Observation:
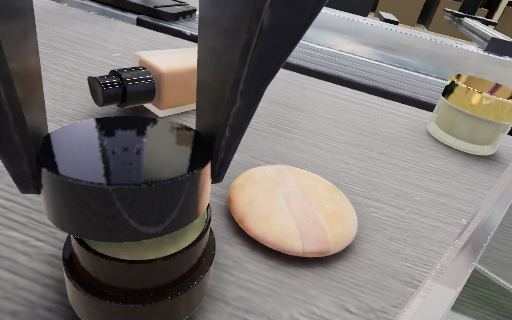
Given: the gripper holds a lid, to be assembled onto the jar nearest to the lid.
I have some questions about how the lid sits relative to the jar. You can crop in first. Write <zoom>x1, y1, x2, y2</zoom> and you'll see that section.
<zoom>30, 30, 320, 320</zoom>
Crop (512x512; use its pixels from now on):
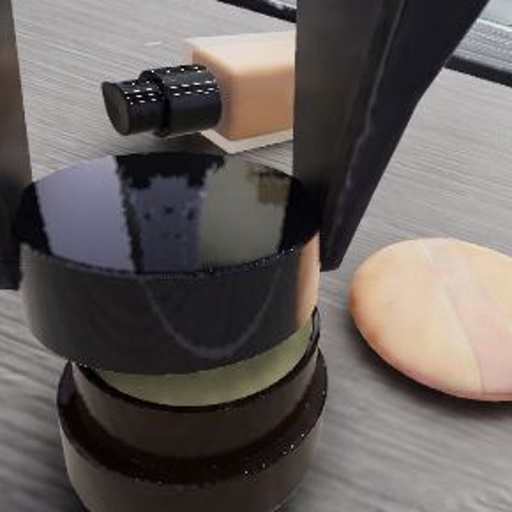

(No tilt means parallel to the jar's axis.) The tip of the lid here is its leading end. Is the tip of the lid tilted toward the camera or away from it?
toward

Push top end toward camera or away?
toward

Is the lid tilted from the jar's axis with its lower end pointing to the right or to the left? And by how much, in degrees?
Right, 1 deg

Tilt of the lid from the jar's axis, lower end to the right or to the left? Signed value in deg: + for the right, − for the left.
1

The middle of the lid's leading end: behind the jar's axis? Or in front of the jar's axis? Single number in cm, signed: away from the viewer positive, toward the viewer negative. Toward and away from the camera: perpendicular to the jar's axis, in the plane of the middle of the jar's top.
0.26

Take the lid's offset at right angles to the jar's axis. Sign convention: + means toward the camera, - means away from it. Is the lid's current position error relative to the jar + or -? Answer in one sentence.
The error is -.

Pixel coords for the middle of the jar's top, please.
(202, 317)

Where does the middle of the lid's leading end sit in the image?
(181, 287)

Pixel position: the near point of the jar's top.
(203, 413)

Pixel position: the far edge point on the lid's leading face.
(184, 226)

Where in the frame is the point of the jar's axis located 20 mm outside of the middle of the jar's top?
(205, 218)

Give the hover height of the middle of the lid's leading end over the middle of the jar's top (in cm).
0.46 cm

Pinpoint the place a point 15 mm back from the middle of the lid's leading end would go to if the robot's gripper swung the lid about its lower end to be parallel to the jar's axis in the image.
(181, 210)

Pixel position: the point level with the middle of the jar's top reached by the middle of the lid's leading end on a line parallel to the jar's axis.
(181, 308)
